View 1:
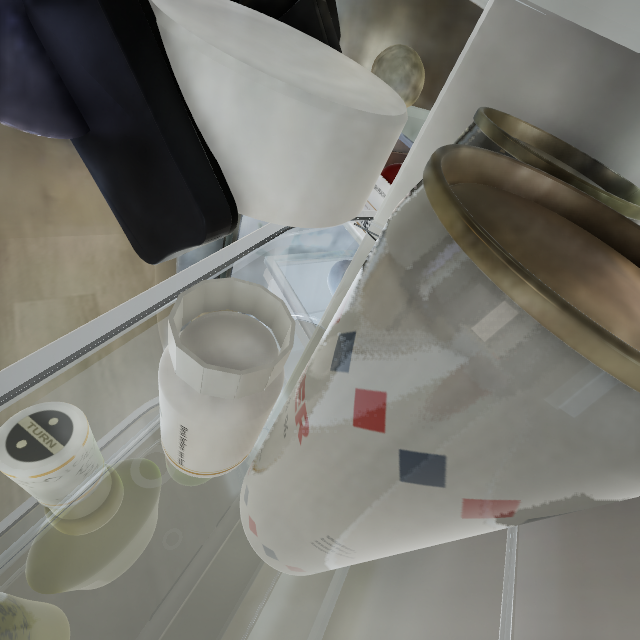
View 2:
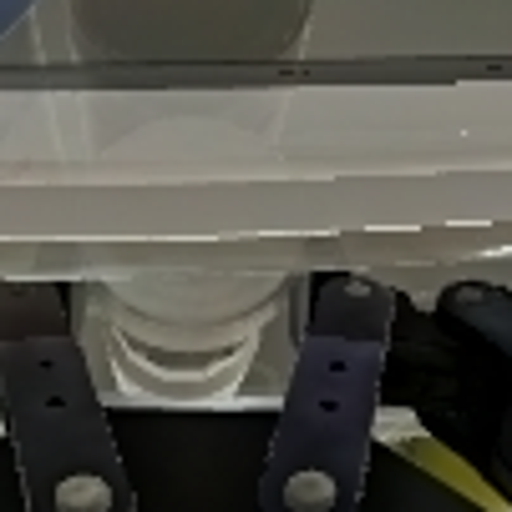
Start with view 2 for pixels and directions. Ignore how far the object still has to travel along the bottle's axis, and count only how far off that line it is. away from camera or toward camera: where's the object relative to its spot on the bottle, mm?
toward camera, 2.6 mm
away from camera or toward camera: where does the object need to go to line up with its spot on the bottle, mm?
away from camera, 2.6 mm
